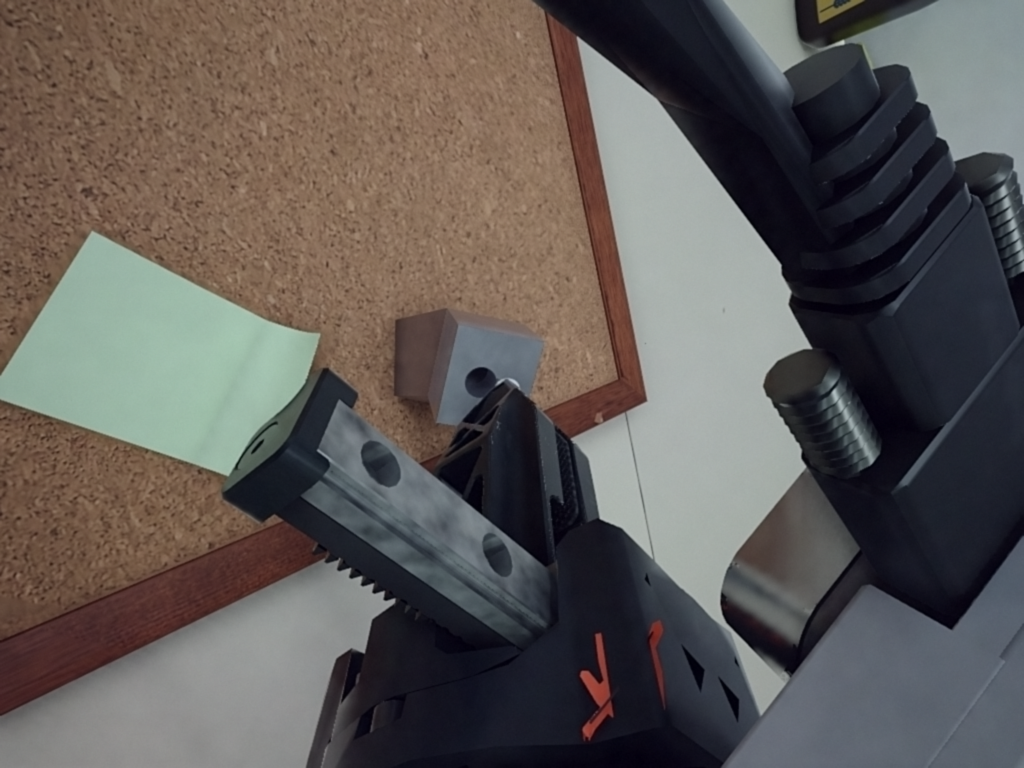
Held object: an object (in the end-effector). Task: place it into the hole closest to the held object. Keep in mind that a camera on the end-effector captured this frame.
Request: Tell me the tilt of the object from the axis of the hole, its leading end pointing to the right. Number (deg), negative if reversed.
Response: -2
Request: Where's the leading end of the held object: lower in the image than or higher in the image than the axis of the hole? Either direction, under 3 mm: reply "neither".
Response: neither
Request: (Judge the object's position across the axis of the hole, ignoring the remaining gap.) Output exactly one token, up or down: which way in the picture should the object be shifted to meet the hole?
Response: down
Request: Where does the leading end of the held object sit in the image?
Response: (496, 378)
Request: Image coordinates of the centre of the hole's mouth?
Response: (480, 382)
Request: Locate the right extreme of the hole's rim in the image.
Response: (496, 381)
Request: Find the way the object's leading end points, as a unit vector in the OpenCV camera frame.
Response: [-0.27, -0.34, 0.90]
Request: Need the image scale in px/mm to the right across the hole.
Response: 3.2
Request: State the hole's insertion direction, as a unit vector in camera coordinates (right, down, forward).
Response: [-0.23, -0.30, 0.93]
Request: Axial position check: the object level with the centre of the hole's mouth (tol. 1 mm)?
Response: yes
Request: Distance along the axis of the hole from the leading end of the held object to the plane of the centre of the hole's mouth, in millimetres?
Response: 0.0 mm
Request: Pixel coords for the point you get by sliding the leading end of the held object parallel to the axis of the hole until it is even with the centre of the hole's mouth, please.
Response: (496, 378)
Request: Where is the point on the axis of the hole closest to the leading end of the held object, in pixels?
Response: (480, 382)
